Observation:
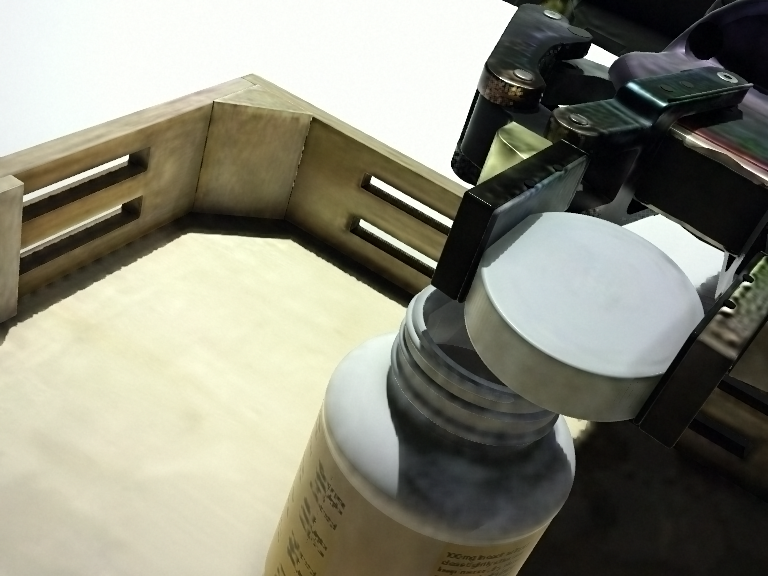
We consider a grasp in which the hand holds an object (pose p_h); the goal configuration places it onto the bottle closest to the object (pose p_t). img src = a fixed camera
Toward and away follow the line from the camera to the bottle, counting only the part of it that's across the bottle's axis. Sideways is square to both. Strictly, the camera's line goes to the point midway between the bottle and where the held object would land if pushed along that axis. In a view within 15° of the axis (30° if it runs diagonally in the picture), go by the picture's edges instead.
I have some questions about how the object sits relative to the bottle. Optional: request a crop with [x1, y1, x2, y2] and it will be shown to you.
[310, 136, 750, 576]
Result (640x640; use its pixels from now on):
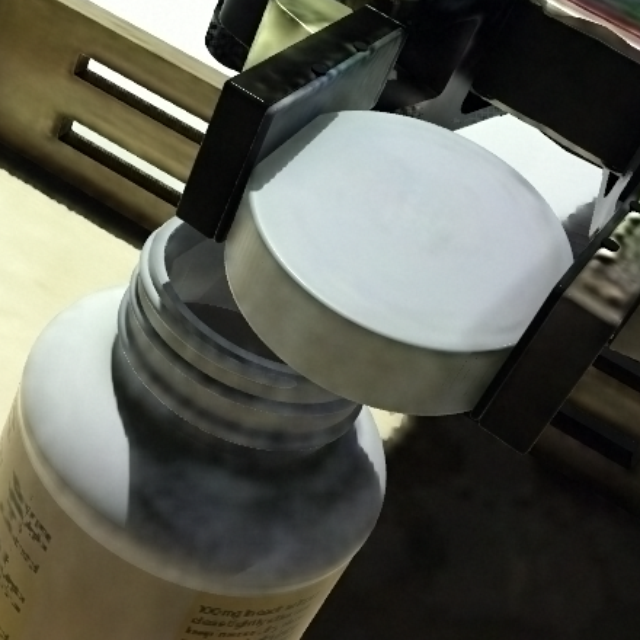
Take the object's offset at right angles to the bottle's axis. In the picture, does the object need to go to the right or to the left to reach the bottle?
It needs to go to the left.
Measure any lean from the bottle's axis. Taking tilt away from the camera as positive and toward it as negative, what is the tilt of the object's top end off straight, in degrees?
-11°
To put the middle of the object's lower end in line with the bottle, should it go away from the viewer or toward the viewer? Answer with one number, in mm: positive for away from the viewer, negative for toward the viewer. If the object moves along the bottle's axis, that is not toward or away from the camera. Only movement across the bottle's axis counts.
5.2
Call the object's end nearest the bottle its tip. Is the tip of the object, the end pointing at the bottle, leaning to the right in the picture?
Yes
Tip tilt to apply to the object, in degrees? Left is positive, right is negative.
+3°
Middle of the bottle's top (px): (272, 286)
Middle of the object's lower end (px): (380, 284)
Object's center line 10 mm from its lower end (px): (407, 228)
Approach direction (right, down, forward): [-0.29, 0.77, 0.57]
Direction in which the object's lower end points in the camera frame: [-0.17, 0.69, 0.70]
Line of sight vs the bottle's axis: 56°
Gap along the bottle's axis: 11.5 mm
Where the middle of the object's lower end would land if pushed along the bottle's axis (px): (343, 349)
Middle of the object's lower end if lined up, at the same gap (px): (305, 221)
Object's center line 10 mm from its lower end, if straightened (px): (415, 222)
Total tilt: 11°
